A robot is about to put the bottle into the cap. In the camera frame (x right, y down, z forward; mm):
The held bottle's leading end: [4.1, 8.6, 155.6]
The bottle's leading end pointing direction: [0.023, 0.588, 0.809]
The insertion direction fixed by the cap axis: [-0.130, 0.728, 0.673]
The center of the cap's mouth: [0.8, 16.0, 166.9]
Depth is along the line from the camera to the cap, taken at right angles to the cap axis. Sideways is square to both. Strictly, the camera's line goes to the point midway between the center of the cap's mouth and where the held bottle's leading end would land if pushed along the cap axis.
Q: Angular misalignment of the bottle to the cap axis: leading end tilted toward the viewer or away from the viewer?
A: away
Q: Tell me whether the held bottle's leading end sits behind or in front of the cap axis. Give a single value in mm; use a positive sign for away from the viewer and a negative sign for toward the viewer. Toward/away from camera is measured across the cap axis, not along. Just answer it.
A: -3
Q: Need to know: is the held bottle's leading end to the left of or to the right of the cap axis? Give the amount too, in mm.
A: 2 mm right
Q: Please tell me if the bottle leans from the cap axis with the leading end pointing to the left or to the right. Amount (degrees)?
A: 7 degrees right
